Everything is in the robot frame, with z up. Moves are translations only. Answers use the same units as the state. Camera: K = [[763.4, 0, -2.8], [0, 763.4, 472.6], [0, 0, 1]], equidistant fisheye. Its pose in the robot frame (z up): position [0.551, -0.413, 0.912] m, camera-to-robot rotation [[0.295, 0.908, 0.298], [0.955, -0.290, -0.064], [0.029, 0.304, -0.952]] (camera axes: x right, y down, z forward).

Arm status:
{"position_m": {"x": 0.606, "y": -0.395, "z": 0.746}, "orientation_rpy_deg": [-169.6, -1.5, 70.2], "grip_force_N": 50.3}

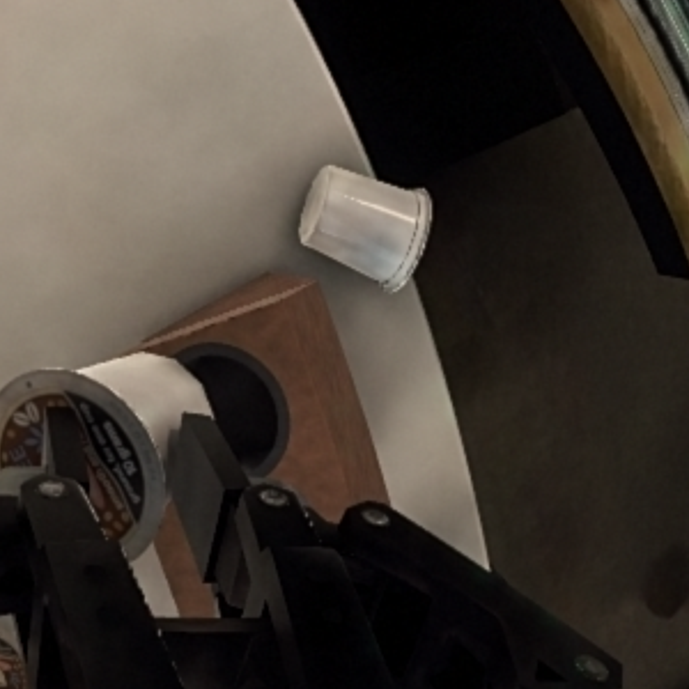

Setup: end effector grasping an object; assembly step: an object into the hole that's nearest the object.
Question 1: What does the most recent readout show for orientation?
[-169.6, -1.5, 70.2]
